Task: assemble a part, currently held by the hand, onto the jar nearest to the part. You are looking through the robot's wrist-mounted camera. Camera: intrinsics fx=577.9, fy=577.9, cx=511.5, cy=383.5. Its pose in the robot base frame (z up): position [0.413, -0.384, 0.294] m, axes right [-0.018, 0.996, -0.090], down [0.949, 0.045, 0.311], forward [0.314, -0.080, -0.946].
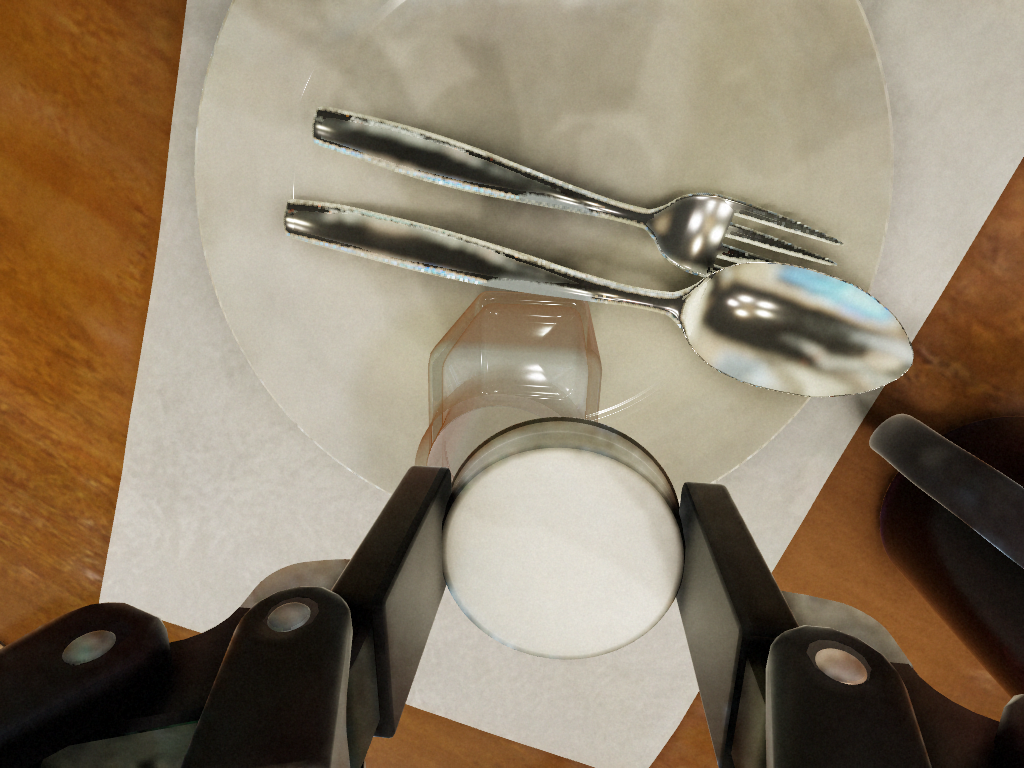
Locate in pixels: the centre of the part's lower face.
(560, 525)
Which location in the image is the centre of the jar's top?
(502, 478)
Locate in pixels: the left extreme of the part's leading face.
(445, 509)
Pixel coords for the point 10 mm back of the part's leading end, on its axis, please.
(559, 555)
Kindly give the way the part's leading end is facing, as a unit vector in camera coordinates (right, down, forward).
[0.09, -0.29, 0.95]
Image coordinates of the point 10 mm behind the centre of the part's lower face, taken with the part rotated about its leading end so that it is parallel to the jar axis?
(559, 556)
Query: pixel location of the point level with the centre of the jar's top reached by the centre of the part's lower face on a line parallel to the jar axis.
(561, 491)
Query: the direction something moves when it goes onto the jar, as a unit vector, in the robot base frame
[0.00, 0.00, -1.00]
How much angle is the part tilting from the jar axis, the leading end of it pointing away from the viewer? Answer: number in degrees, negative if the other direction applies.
1
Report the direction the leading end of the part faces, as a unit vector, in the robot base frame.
[0.02, 0.00, -1.00]
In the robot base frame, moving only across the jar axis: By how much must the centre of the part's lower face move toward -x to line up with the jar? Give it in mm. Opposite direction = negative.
2
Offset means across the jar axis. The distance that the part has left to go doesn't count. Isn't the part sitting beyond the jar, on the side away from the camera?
Yes
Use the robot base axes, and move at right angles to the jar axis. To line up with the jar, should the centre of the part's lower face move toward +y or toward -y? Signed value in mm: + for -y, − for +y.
12
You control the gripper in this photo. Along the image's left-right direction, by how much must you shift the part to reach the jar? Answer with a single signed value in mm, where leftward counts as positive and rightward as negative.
+13 mm
